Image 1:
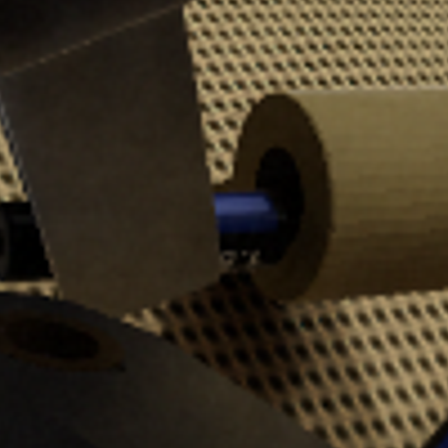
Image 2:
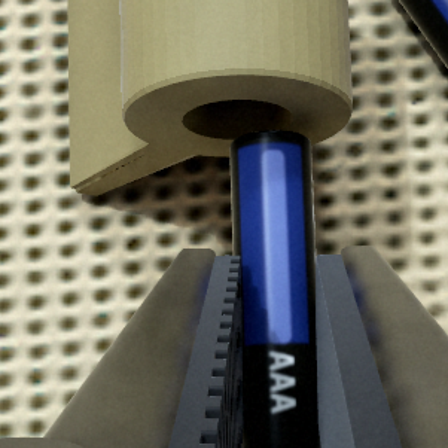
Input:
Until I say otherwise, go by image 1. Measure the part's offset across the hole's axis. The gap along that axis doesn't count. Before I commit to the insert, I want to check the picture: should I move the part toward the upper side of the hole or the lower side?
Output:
Move it toward the upper side in the picture.
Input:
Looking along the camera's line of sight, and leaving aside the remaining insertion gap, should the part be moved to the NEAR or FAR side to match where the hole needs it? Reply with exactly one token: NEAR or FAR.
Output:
FAR
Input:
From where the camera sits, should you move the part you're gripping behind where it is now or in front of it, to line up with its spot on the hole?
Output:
Behind
